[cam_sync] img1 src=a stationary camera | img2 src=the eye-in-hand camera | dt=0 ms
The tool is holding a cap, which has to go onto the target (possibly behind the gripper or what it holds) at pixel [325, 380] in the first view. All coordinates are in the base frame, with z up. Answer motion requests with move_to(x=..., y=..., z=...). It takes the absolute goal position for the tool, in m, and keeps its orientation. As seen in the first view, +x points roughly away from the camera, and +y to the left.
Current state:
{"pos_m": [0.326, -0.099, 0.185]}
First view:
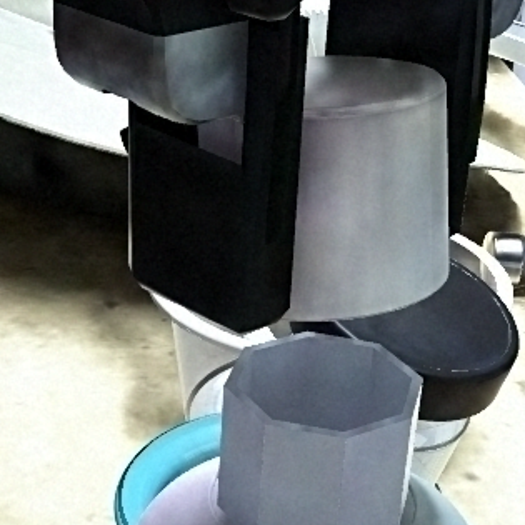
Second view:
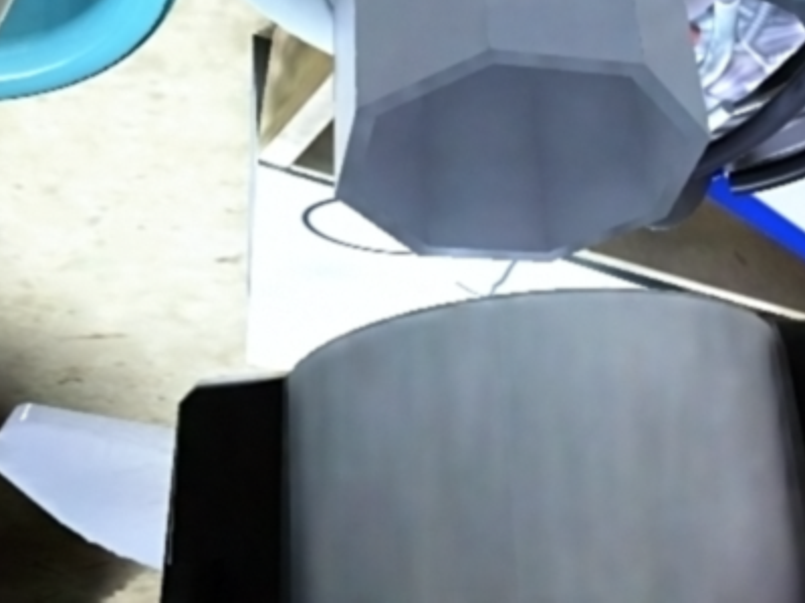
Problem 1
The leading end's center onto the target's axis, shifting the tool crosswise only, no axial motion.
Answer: move_to(x=0.324, y=-0.100, z=0.185)
